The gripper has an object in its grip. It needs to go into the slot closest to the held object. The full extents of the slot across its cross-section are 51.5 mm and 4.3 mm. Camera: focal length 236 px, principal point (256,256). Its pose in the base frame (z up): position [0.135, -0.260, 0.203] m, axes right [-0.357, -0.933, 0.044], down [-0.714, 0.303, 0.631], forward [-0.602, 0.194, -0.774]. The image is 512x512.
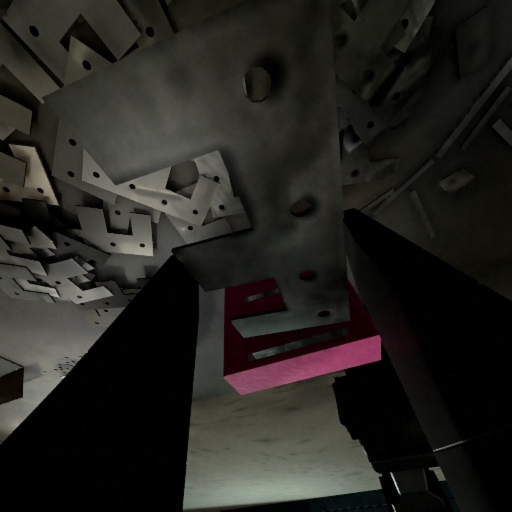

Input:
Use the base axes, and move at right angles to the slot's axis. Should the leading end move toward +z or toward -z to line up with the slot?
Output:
-z

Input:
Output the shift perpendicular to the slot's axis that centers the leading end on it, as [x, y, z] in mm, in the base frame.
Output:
[0.1, 3.9, -7.1]

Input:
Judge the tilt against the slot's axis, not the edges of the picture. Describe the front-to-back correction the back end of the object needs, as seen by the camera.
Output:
Leaning away from the camera

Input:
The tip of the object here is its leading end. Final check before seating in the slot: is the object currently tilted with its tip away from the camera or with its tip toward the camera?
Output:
It is tilted with its tip 7° away from the camera.

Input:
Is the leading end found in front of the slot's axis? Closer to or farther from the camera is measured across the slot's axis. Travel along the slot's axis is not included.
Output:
yes

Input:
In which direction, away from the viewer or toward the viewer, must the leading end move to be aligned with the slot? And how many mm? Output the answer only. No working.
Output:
away, 7.7 mm

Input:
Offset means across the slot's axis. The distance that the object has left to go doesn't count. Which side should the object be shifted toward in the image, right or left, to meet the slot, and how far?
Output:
Left, 2.4 mm

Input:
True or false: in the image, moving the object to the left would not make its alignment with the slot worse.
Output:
True

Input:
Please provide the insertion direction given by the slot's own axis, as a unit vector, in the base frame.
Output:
[-1.00, 0.03, 0.00]

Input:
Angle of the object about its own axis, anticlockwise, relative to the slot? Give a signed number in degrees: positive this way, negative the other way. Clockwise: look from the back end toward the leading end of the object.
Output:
-7

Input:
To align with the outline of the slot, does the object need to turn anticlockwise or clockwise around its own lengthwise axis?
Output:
anticlockwise

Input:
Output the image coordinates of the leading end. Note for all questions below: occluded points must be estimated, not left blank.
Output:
(294,328)

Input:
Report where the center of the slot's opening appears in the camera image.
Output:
(296,344)

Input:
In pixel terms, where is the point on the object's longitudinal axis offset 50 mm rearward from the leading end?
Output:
(262,257)

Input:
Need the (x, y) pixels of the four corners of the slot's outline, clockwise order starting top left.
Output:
(252,353), (341,328), (344,335), (252,360)

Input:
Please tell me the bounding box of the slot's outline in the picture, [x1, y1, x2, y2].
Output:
[252, 328, 344, 360]

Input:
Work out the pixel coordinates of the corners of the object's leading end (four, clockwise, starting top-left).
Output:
(243,335), (349,317), (350,320), (243,337)

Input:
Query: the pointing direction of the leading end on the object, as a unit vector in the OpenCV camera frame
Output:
[0.31, 0.65, 0.70]

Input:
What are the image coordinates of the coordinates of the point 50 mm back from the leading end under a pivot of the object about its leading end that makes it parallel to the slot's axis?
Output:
(259,245)

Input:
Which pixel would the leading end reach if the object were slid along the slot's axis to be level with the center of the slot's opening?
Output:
(306,355)
